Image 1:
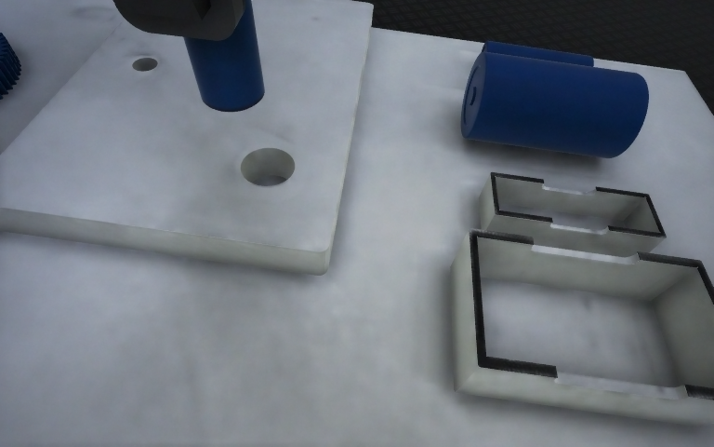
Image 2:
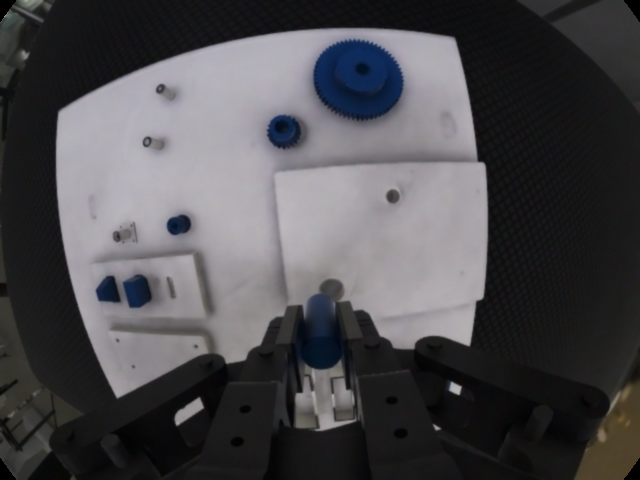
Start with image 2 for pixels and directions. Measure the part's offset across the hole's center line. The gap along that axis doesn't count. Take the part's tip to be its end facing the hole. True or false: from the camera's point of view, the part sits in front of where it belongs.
True
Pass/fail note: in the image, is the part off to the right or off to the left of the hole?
Off to the left
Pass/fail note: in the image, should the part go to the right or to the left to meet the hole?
To the right
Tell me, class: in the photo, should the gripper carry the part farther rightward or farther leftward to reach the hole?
It should carry it farther rightward.
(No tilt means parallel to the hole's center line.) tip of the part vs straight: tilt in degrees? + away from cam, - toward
+2.0°
